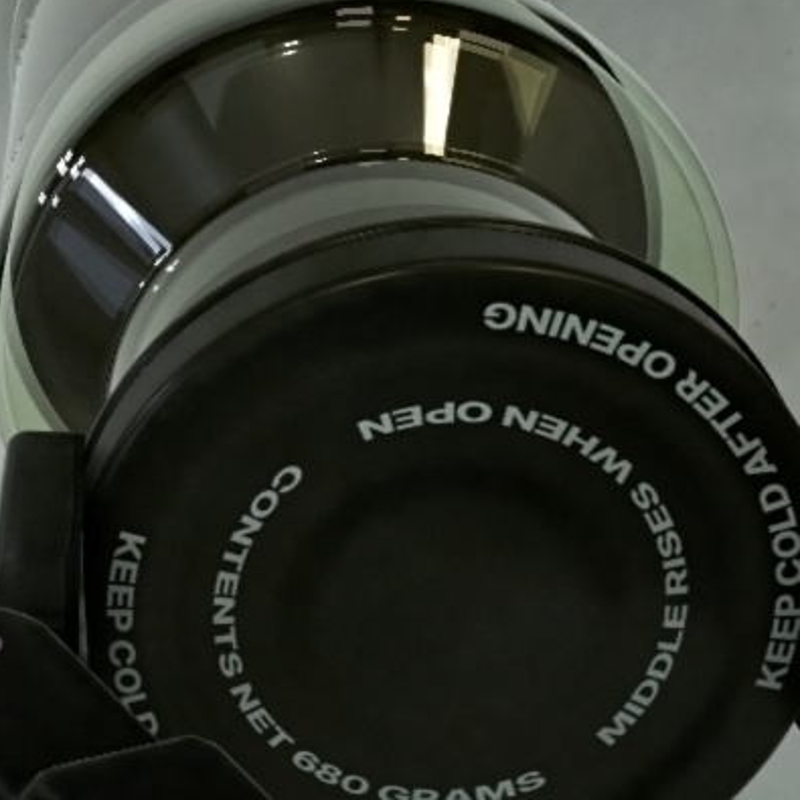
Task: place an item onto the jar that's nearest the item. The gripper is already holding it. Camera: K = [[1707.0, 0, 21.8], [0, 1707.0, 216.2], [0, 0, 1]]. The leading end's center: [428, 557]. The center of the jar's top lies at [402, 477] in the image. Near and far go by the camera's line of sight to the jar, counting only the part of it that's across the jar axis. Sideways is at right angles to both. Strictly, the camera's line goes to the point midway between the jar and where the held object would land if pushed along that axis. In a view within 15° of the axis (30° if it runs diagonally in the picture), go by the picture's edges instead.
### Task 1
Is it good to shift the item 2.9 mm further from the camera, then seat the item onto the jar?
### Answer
Yes. It's already straight, so go ahead.
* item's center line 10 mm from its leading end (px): [450, 618]
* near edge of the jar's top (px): [309, 220]
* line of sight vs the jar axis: 31 degrees
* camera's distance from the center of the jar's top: 18.3 cm
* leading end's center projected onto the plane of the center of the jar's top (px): [391, 455]
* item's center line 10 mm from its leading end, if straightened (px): [451, 619]
